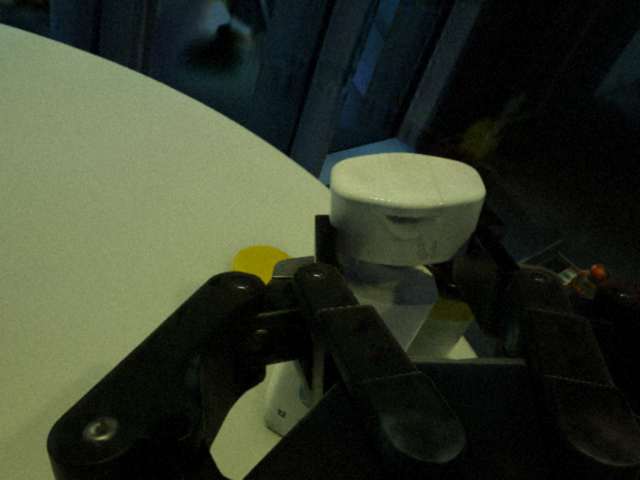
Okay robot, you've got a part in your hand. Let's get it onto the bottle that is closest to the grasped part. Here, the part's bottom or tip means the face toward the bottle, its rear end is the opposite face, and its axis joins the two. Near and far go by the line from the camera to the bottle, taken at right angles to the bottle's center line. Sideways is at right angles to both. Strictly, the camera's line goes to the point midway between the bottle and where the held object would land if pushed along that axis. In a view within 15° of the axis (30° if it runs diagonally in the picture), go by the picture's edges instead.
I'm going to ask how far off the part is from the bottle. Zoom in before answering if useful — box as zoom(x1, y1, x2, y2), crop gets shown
zoom(270, 120, 490, 340)
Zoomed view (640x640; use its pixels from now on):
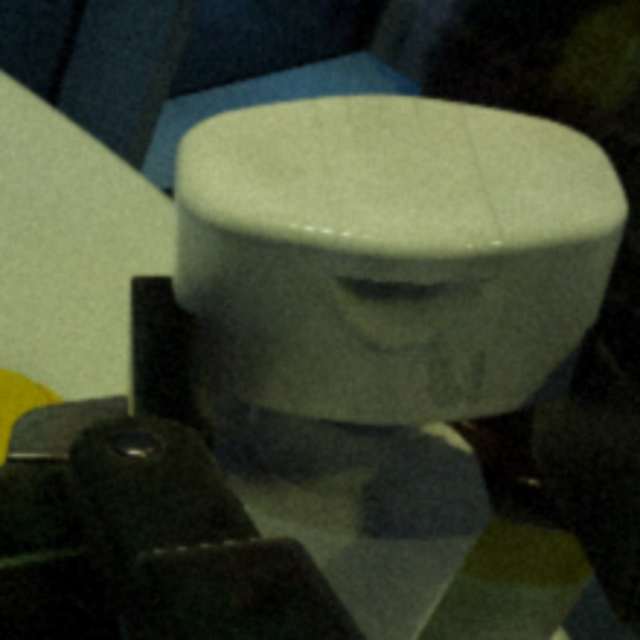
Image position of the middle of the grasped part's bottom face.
(372, 337)
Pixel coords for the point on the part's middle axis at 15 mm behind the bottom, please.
(389, 228)
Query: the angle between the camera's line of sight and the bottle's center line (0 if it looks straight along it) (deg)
56
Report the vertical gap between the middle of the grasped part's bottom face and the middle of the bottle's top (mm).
9
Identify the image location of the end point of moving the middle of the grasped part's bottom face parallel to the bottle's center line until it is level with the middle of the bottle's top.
(343, 397)
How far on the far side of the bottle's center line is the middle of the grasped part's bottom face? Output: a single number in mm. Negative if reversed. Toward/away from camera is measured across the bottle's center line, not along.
-3
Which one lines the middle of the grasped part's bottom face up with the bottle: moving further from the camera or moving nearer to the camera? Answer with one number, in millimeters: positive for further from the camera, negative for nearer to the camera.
+3
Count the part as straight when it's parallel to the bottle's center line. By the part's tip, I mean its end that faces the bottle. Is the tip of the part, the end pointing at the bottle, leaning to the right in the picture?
Yes
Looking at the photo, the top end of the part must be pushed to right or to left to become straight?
right
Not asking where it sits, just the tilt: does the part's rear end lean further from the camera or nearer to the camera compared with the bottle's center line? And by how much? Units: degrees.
7 degrees nearer
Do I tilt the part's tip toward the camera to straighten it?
Yes.
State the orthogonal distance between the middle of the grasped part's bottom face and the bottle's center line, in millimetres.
3
